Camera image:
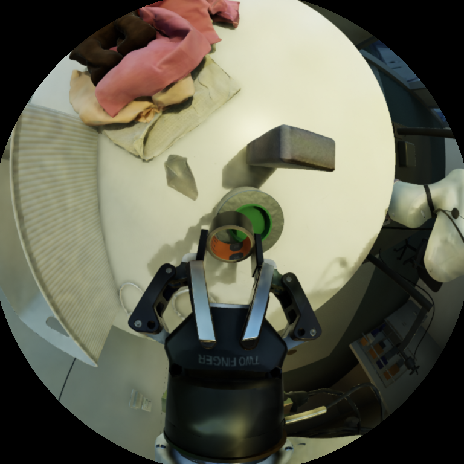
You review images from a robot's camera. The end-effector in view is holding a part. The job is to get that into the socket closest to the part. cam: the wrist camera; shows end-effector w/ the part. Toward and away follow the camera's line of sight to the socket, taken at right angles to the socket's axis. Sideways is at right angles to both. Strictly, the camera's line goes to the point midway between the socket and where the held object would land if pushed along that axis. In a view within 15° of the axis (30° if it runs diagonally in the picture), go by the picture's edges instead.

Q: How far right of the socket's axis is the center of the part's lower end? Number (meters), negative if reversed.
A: -0.023
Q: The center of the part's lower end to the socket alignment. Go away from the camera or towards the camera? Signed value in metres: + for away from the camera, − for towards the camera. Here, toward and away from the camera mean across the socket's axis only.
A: 0.017
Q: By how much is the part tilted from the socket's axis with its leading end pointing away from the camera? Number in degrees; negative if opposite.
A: -10
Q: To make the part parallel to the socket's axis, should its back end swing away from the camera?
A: No
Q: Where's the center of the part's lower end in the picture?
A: (231, 230)
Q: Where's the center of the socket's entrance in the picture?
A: (251, 225)
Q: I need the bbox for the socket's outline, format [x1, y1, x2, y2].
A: [230, 205, 270, 243]
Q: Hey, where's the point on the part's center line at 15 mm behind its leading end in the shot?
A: (230, 239)
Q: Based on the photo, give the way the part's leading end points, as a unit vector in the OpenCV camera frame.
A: [0.01, -0.58, 0.81]
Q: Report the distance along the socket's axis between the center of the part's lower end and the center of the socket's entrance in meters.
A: Can't tell exactly at this size: about 0.024 to 0.046 m. A closer look would help.
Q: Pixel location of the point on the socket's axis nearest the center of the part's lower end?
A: (256, 234)
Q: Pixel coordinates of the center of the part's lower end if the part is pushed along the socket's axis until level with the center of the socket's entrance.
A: (228, 221)
